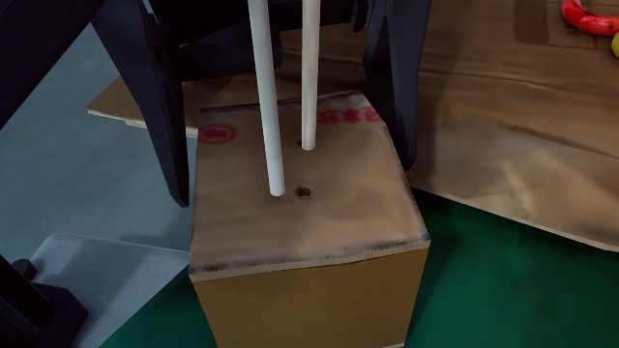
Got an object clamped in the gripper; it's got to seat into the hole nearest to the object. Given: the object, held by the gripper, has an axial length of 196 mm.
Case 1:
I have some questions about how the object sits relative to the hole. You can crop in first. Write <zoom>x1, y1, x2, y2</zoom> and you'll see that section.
<zoom>190, 90, 330, 230</zoom>
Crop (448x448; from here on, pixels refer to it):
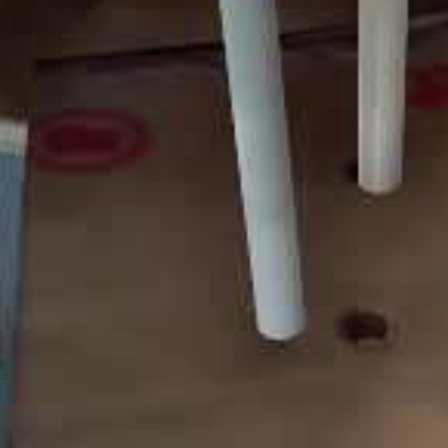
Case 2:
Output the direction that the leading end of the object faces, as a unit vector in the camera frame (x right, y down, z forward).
[0.04, 0.79, 0.62]
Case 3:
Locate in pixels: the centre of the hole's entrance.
x=366, y=328
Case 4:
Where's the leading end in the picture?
x=281, y=329
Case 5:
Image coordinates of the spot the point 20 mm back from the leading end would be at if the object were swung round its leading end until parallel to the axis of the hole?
x=257, y=184
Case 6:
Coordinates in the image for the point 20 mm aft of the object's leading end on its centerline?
x=264, y=162
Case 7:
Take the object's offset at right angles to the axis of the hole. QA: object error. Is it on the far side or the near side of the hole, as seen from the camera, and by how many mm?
Near side, 1.2 mm
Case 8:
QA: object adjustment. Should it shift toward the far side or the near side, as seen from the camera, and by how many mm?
Far side, 1.2 mm
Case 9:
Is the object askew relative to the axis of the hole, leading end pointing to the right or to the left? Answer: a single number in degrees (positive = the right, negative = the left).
-2
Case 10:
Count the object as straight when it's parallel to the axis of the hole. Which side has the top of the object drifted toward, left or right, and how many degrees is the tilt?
Right, 2°
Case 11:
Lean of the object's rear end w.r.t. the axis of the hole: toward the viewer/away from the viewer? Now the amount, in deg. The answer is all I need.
9° away
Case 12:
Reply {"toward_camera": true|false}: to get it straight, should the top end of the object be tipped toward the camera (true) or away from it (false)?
{"toward_camera": true}
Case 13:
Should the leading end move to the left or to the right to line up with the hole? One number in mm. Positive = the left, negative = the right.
-8.5
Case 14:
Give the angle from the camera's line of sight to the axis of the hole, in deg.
41
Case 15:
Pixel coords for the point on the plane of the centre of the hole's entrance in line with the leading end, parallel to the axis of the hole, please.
x=285, y=348
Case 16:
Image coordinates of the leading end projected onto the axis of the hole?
x=364, y=309
